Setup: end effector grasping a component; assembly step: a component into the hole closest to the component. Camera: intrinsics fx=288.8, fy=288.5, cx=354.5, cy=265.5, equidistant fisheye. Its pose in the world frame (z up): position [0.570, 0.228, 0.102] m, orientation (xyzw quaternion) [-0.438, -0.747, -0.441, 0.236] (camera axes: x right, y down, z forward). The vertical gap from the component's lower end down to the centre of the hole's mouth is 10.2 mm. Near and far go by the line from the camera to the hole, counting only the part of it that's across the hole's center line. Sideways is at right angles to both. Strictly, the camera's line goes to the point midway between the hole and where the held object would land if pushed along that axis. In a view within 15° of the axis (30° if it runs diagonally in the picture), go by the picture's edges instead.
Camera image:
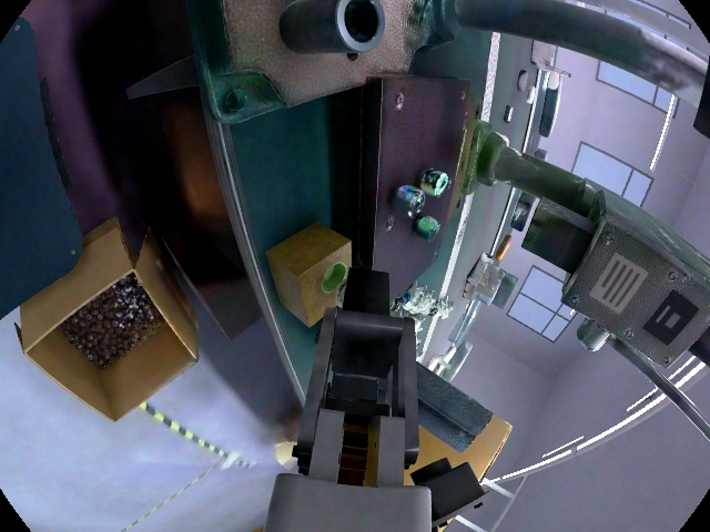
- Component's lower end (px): (340, 288)
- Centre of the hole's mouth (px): (334, 277)
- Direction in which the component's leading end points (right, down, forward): [-0.78, -0.45, 0.44]
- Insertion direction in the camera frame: [-0.74, -0.45, 0.50]
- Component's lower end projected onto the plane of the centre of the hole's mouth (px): (328, 280)
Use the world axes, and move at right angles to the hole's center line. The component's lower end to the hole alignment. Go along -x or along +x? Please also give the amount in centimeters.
-x, 0.31 cm
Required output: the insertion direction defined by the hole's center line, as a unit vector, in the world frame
[0.00, 0.00, -1.00]
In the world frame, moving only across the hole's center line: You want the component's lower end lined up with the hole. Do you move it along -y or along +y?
+y
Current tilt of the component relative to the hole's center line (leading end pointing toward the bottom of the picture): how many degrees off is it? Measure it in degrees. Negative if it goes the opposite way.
2
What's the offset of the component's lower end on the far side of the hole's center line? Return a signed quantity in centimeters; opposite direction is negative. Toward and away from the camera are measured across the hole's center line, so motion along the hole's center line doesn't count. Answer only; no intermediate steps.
-0.40
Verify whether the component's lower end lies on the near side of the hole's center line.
Yes
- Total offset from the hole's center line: 0.54 cm
